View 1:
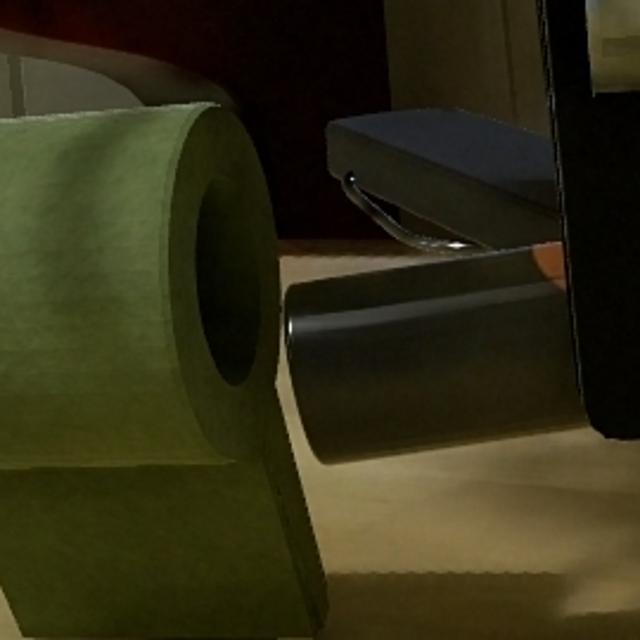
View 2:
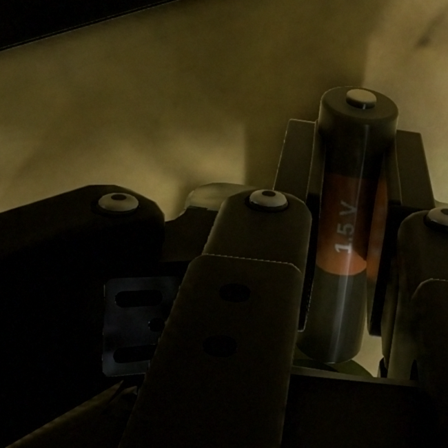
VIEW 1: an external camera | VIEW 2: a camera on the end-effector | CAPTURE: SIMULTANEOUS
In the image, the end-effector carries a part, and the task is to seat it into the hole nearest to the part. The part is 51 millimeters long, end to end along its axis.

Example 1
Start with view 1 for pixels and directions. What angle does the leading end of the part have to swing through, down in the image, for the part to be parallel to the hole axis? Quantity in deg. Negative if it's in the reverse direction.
-7.9

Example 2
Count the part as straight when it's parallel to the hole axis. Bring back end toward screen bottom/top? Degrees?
Toward screen bottom, 7.9°

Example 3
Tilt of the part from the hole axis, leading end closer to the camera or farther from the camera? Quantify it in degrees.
closer, 7.5°

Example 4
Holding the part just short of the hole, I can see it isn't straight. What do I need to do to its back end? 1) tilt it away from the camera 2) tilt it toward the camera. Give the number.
2

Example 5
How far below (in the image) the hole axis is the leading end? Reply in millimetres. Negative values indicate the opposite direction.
7.7

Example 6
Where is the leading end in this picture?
(295, 377)

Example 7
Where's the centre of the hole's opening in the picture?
(229, 280)

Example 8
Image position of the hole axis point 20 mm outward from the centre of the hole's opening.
(480, 266)

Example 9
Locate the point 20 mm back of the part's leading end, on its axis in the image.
(551, 330)

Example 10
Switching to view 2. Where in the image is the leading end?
(326, 342)

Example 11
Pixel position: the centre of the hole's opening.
(316, 387)

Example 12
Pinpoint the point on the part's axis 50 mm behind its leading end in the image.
(368, 103)

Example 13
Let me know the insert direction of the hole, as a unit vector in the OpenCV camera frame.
[-0.30, 0.91, 0.29]

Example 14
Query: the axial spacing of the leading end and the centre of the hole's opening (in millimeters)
4.8 mm

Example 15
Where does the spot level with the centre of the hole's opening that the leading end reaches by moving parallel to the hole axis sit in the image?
(319, 363)

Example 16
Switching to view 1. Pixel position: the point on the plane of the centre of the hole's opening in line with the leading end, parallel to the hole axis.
(236, 379)

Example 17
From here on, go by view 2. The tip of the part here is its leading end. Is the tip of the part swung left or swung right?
It's swung right.

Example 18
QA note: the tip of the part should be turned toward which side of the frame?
Left
